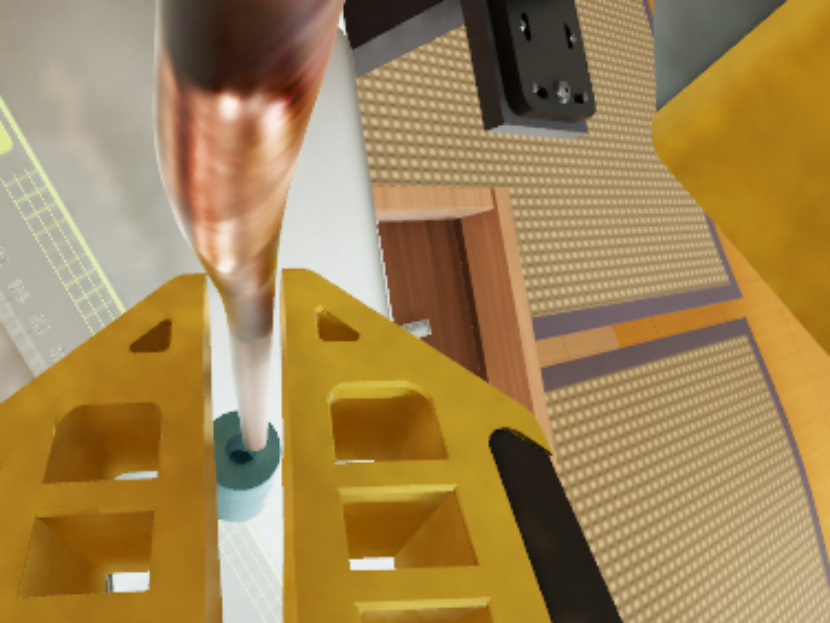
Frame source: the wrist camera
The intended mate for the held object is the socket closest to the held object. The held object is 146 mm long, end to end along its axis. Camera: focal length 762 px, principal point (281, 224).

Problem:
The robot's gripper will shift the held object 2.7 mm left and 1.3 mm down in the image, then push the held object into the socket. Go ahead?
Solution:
Yes. It's already straight, so go ahead.
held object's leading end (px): (254, 441)
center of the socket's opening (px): (241, 449)
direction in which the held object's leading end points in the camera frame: [-0.06, 0.50, 0.87]

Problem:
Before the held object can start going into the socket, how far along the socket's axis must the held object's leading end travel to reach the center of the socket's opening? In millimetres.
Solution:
Hard to tell when looking along the axis: about 0 to 15 mm. A side view would settle it.
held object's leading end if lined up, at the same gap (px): (241, 448)
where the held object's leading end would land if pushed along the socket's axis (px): (254, 442)
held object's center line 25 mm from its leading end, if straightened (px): (260, 405)
